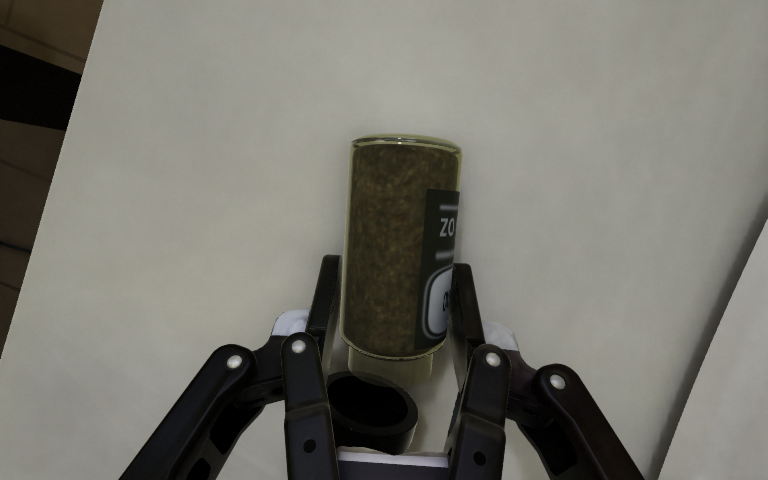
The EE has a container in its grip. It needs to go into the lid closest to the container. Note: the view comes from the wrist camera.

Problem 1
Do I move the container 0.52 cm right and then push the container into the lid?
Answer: Not yet. That move goes the wrong way. Swing the container's rear end 10° right, pivoting on its leading end. Move the container 0.52 cm left. Then guide it straight in.

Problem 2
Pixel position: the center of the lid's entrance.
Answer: (367,398)

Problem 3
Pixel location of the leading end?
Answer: (389,365)

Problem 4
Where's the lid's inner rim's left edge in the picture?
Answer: (328,386)

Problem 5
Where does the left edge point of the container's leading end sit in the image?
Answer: (349,360)

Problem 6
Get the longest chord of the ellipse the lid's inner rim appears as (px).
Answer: 83 px

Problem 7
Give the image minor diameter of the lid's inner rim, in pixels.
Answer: 46 px

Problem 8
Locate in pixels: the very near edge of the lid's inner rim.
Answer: (360,423)

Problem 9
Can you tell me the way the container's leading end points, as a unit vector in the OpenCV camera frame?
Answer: [-0.07, 0.99, 0.13]

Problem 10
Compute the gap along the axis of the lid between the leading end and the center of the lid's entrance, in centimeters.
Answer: 1.69 cm

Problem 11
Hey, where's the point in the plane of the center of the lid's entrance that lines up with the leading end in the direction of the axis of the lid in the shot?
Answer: (379,402)

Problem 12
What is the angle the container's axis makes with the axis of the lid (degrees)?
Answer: 11°
